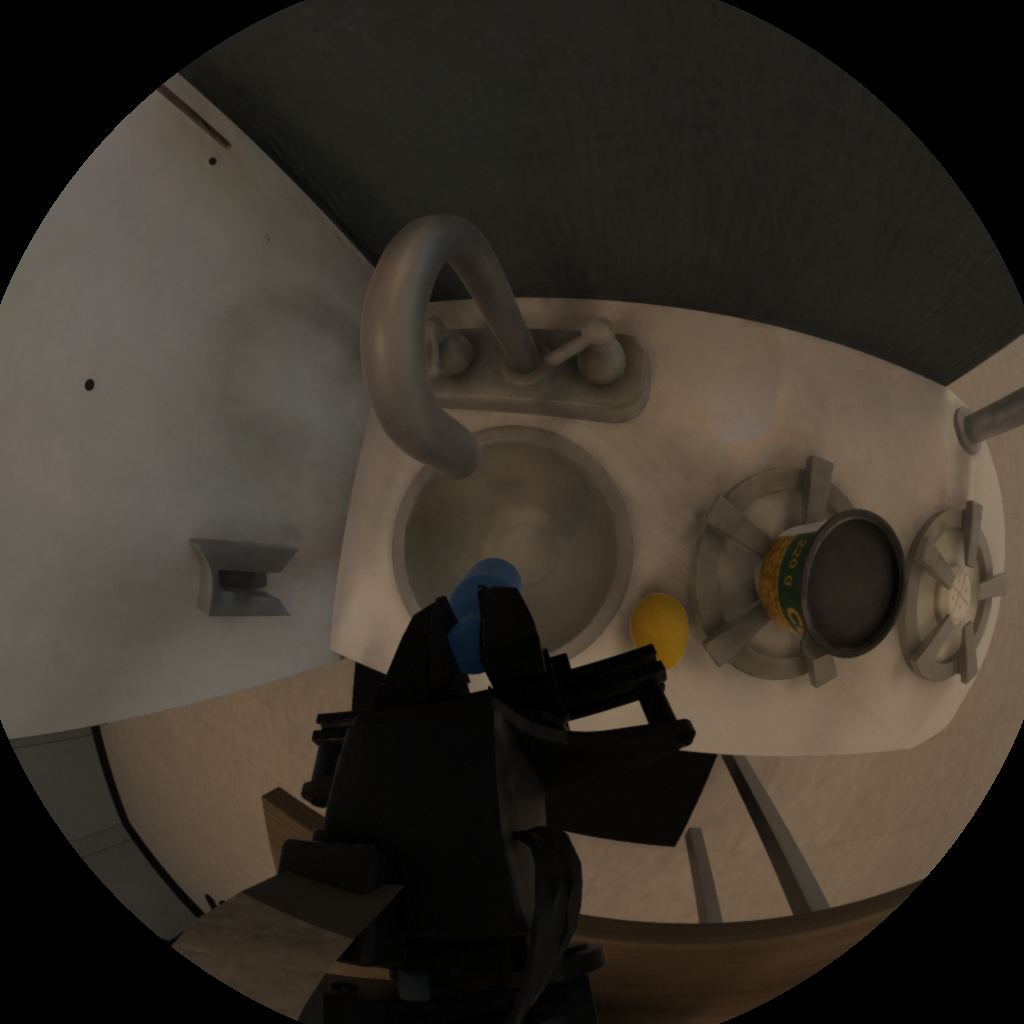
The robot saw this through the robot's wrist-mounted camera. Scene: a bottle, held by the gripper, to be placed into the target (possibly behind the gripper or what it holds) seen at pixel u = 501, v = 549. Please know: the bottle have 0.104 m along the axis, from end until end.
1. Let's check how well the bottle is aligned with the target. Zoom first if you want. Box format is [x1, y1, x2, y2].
[330, 290, 850, 810]
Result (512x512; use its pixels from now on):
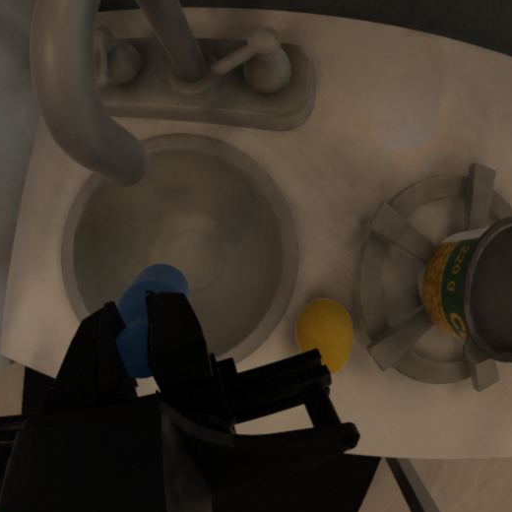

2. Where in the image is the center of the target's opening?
[168, 255]

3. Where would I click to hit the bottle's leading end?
[161, 290]

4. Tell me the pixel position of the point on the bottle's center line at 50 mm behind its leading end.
[153, 312]

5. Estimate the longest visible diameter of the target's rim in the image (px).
216 px

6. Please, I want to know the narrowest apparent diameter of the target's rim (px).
208 px

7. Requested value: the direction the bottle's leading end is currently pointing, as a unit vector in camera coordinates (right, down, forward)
[0.02, 0.00, 1.00]

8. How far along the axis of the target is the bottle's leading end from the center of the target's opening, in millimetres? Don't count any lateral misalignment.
18.3 mm

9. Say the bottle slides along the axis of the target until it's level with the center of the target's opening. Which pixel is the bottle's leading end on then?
[169, 288]

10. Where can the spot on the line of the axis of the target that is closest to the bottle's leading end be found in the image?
[159, 254]

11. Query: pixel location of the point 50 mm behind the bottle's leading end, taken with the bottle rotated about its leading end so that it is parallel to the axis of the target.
[127, 299]

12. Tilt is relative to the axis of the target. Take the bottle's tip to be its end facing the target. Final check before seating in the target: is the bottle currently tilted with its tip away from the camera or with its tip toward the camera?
It is tilted with its tip 13° away from the camera.

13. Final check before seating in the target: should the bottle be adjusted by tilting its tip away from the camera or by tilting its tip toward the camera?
It should be adjusted by tilting its tip 13° toward the camera.

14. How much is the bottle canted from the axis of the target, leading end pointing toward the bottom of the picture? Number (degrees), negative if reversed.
-8

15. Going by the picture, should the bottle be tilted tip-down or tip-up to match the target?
tip-down
